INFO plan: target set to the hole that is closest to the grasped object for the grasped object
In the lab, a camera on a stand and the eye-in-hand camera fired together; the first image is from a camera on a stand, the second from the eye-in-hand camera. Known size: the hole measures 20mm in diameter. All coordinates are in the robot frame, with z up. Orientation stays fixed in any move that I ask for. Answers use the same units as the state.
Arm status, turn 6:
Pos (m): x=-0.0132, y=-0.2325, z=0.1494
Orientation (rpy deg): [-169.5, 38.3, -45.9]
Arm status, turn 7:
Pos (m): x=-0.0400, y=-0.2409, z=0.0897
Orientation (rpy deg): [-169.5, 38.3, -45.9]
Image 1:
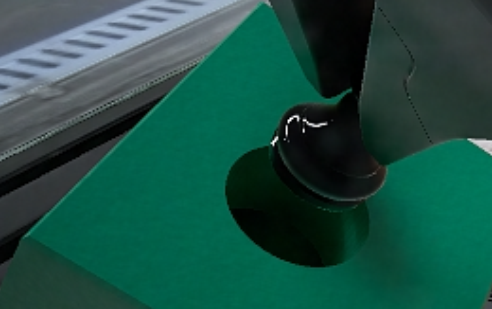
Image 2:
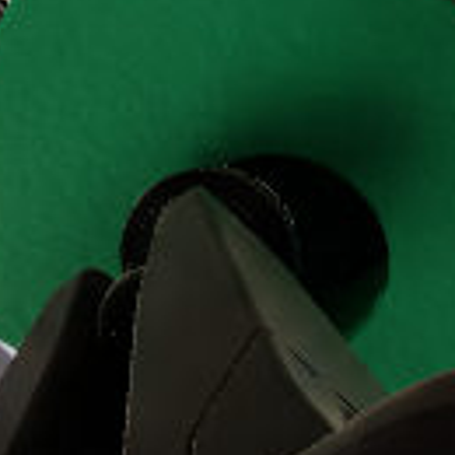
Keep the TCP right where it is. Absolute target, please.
x=-0.0400, y=-0.2409, z=0.0897
